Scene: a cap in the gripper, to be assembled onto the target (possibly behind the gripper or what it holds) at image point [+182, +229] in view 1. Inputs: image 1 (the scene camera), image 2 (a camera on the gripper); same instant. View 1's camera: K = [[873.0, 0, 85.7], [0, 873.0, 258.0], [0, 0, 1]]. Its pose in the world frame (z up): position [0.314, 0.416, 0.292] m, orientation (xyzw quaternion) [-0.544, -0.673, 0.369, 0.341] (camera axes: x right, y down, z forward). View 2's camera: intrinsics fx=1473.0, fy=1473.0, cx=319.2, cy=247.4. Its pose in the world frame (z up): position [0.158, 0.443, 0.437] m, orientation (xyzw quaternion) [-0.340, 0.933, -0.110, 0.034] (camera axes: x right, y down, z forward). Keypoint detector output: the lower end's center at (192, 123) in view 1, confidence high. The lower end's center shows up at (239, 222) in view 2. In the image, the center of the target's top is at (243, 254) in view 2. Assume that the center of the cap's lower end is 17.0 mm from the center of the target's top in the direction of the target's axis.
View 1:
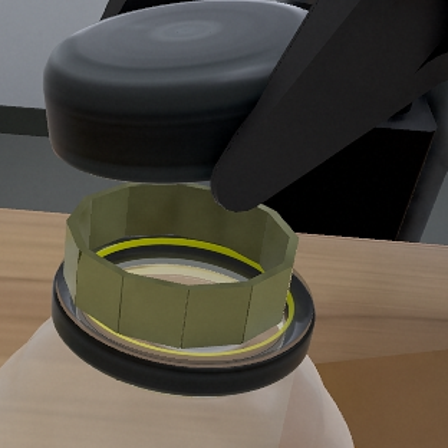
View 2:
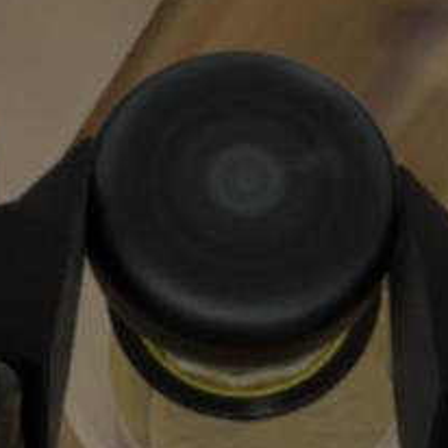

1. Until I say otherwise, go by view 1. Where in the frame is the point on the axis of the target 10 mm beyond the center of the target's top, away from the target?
(189, 168)

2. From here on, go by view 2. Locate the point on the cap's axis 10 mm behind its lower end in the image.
(244, 191)

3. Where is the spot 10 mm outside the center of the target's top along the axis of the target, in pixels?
(240, 238)

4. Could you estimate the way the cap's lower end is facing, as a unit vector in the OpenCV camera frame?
[-0.11, 0.38, 0.92]

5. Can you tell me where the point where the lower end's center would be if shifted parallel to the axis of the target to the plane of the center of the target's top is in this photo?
(244, 251)

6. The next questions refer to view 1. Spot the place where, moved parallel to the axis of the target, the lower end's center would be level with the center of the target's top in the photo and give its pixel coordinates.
(179, 229)

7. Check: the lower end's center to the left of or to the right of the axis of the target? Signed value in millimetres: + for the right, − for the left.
-0.4

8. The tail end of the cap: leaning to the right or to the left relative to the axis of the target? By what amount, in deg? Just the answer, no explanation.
Left, 10.9 degrees

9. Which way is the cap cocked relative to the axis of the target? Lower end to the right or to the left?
Right
